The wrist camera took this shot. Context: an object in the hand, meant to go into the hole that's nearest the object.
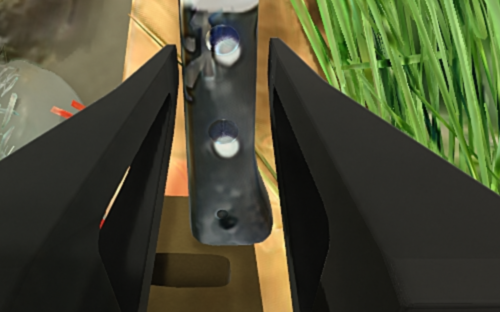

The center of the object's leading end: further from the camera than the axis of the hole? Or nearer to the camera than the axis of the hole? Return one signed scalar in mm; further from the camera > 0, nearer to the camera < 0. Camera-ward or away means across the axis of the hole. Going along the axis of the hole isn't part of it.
-0.6
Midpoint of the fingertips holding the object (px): [222, 57]
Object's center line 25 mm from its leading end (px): [231, 184]

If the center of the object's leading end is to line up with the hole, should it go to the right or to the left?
Left

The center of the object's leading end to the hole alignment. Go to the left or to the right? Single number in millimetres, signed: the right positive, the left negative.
-13.1
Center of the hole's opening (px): [187, 269]
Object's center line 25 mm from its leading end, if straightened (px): [231, 171]
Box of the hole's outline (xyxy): [141, 252, 230, 287]
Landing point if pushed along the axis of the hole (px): [222, 273]

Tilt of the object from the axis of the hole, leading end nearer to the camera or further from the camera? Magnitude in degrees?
14 degrees further

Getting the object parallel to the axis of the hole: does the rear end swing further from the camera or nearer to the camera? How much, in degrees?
14 degrees further
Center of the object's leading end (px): [225, 235]
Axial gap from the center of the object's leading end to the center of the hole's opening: 15.1 mm
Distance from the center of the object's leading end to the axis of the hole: 13.1 mm
